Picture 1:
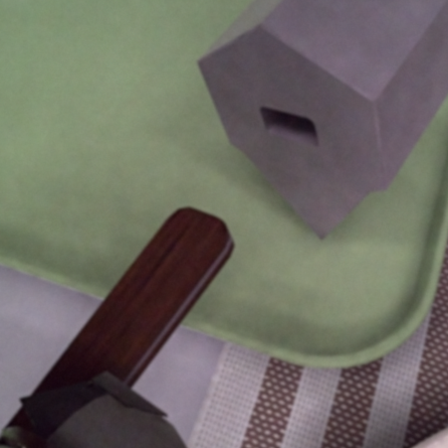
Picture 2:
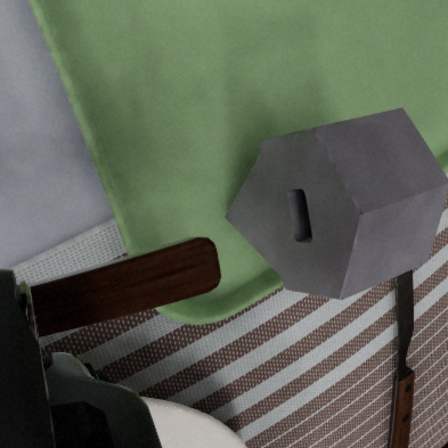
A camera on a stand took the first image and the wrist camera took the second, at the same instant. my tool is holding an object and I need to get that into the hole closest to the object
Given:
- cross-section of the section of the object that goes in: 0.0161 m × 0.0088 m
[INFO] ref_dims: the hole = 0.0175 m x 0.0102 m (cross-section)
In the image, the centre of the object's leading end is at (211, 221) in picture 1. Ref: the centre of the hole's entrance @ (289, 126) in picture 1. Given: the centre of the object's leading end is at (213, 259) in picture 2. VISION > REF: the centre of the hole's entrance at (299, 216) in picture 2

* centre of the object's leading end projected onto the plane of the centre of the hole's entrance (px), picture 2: (314, 229)
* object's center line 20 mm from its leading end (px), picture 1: (158, 290)
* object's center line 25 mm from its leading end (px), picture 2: (134, 283)

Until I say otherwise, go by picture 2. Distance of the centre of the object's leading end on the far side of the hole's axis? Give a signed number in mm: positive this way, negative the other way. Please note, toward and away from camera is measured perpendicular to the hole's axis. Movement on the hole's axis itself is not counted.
-5.8

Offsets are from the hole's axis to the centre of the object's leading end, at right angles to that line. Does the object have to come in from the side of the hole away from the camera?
No

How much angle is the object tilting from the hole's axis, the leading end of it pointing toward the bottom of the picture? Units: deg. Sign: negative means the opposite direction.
-1
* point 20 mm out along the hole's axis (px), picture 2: (250, 230)
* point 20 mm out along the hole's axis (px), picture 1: (247, 179)
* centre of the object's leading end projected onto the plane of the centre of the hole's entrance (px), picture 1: (297, 110)

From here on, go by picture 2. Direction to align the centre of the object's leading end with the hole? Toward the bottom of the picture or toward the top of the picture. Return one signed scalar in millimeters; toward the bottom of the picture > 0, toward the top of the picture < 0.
-5.4

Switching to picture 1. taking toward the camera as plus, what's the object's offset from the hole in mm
+7.9 mm

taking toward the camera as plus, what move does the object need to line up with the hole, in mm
-7.9 mm
